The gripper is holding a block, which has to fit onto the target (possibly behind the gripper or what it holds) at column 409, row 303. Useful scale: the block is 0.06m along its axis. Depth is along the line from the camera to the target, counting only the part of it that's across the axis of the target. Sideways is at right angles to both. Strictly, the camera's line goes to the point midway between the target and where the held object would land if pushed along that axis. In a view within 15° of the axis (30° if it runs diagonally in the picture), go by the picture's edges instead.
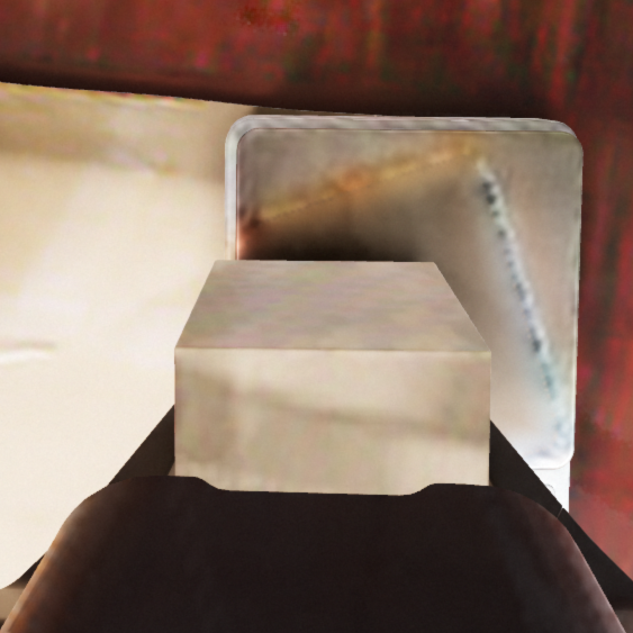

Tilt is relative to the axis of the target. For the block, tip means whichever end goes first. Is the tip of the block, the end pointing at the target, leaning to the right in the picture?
Yes
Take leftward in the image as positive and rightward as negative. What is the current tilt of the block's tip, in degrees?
-4°
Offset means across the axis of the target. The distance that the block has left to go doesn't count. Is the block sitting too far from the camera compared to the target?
Yes
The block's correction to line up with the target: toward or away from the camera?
Toward
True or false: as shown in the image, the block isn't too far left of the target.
False
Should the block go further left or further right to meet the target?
right
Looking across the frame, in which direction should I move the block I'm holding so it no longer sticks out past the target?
To the right.
